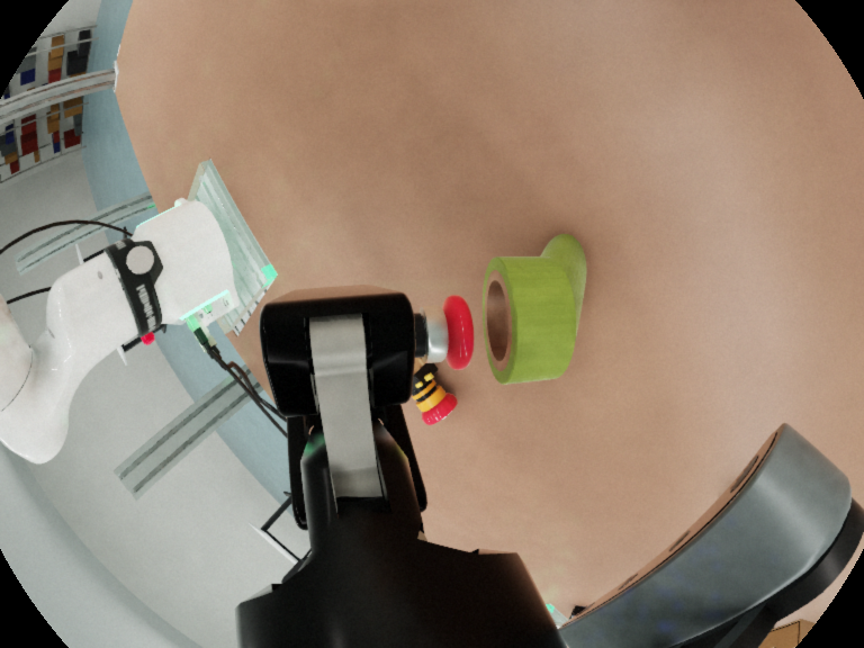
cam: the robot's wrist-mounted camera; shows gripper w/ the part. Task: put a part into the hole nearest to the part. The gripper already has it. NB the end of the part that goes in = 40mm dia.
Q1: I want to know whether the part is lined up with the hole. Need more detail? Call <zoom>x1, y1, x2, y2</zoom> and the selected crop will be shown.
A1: <zoom>360, 250, 550, 440</zoom>
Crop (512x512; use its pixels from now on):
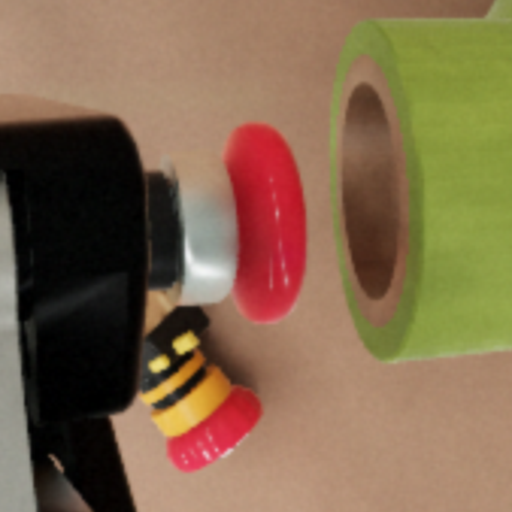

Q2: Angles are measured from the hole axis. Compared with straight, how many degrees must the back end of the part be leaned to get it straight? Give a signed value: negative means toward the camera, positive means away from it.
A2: +9°

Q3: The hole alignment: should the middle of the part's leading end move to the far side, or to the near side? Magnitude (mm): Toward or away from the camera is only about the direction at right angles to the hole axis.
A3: Hard to tell from this view: somewhere between 5 mm to the near side and 5 mm to the far side. I'd look again from closer, or from another side.

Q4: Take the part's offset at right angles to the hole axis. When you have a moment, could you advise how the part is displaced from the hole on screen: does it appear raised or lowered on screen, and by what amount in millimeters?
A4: Lowered, 5 mm

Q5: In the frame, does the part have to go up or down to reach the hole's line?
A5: It has to go up in the frame.
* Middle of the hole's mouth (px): [367, 191]
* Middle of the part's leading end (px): [282, 221]
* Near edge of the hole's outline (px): [398, 188]
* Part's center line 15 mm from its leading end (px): [209, 226]
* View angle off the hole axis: 75 degrees
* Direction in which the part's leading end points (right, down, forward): [0.97, -0.06, 0.22]
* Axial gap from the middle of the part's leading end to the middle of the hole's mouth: 17 mm
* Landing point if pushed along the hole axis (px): [364, 216]
